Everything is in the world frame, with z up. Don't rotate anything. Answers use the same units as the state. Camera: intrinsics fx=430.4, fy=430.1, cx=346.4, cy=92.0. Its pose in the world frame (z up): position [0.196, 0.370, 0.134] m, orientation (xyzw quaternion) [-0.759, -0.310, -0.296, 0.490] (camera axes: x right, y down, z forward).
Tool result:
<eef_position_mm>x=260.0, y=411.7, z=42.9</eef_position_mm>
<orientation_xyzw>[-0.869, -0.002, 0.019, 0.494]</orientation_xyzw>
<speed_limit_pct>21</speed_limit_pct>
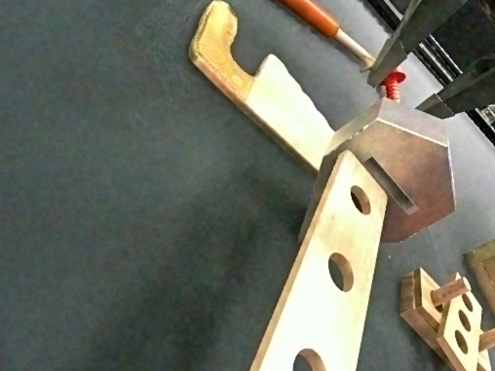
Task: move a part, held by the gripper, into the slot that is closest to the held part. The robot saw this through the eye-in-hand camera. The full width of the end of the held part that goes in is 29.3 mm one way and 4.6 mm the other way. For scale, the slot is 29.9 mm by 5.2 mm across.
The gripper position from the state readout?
x=260.0, y=411.7, z=42.9
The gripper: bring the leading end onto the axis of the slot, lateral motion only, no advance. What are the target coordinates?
x=271.0, y=411.7, z=47.9
